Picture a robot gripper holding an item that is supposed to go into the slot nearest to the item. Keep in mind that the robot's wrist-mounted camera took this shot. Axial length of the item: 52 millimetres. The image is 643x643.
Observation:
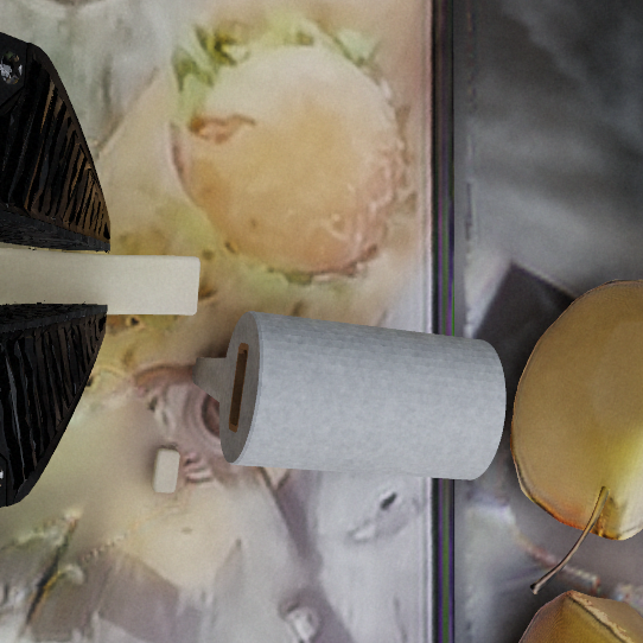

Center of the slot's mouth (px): [238, 386]
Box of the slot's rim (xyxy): [229, 348, 247, 426]
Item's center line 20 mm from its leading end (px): [91, 282]
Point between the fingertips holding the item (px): [86, 277]
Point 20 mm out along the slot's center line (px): [132, 376]
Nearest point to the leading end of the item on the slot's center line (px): [191, 382]
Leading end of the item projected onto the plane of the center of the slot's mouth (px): [243, 291]
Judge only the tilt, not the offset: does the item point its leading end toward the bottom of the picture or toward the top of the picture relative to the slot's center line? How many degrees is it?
Up, 5 deg
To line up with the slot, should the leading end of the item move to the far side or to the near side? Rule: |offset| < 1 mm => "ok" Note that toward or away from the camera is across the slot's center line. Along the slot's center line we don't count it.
Near side
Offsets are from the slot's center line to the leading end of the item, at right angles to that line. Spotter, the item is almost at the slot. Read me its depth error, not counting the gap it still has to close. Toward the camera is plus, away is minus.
-5.9 mm
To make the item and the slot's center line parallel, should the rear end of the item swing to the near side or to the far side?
Near side
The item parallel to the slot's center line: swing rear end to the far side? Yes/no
No
